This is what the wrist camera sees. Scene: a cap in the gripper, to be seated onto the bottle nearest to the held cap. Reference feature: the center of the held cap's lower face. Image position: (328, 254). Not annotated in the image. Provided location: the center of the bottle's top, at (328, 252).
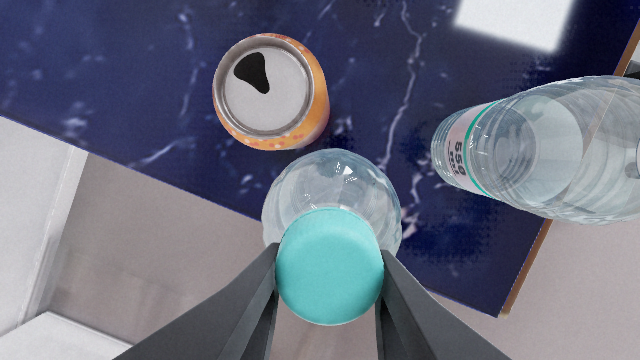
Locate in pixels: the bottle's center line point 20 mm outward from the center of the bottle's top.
(327, 274)

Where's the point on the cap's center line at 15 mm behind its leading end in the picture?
(329, 276)

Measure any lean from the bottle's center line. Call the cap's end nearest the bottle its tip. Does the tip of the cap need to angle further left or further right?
Further right

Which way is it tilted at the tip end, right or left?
left

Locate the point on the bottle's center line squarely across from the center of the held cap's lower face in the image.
(328, 254)

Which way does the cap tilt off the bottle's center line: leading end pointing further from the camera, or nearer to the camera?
Nearer

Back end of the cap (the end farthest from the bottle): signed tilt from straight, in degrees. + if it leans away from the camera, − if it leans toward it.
6.4°

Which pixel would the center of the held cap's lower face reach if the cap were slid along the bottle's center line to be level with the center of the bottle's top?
(328, 252)
